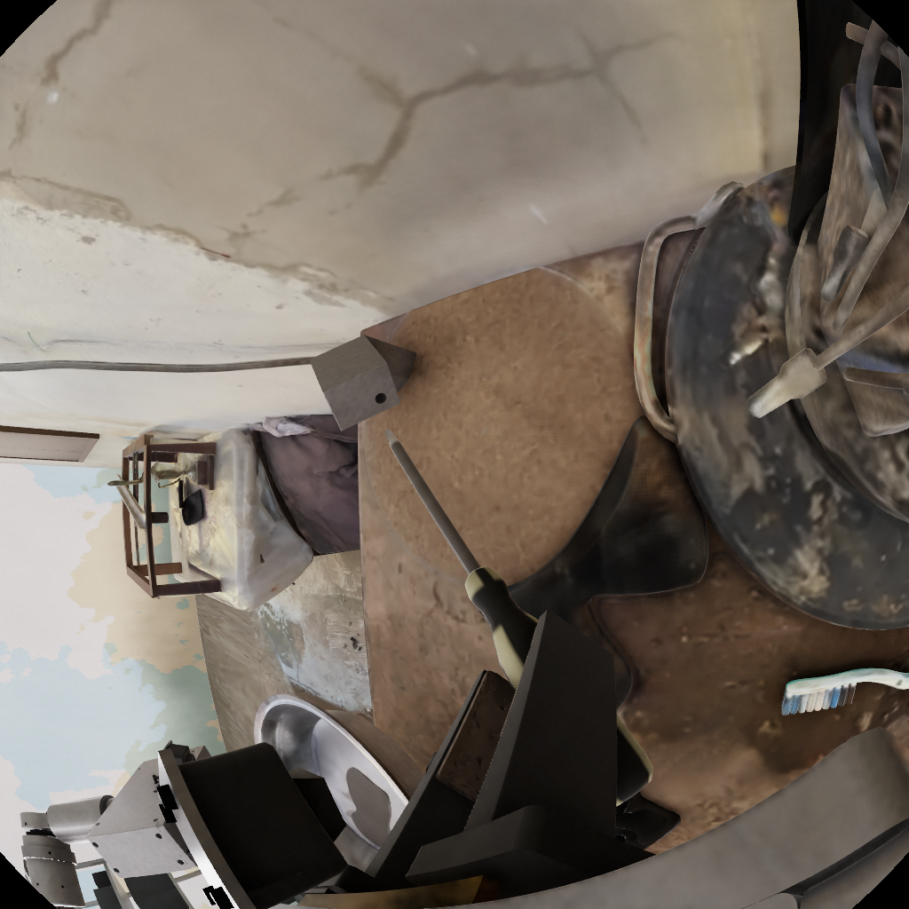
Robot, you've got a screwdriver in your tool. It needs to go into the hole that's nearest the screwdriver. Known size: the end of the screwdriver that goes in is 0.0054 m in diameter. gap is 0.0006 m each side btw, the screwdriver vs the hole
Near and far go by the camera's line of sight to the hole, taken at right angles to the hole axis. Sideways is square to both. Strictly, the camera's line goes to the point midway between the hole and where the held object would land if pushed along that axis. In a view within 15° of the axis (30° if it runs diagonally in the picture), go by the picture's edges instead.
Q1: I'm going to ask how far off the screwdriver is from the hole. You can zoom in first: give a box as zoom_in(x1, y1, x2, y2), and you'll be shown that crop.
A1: zoom_in(350, 380, 450, 480)
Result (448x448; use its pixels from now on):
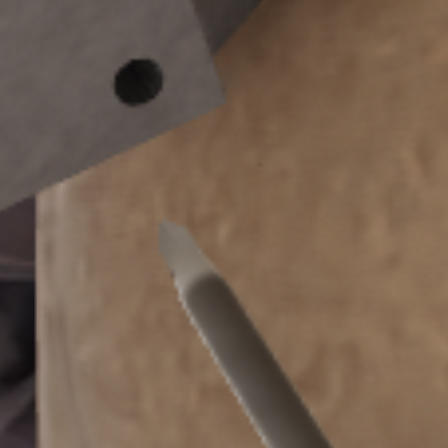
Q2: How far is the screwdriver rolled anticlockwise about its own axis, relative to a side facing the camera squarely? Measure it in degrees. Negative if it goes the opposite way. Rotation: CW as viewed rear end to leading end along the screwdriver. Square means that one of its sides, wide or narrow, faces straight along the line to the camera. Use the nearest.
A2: -1
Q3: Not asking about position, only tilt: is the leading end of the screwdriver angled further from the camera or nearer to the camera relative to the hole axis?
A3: nearer
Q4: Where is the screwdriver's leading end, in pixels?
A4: [163, 224]
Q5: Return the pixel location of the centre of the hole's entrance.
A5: [138, 82]
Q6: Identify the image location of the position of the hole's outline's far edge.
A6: [150, 101]
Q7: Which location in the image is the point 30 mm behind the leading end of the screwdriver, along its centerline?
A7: [264, 390]
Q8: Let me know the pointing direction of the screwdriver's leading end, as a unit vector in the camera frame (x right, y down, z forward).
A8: [-0.45, -0.59, 0.67]
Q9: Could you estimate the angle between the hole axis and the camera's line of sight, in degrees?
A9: 33°
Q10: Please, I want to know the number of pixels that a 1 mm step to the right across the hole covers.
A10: 8.2
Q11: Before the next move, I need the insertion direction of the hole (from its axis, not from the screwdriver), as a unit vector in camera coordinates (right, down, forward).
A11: [-0.44, -0.55, 0.71]
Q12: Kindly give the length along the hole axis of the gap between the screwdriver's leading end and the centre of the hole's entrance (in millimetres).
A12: 27.0 mm
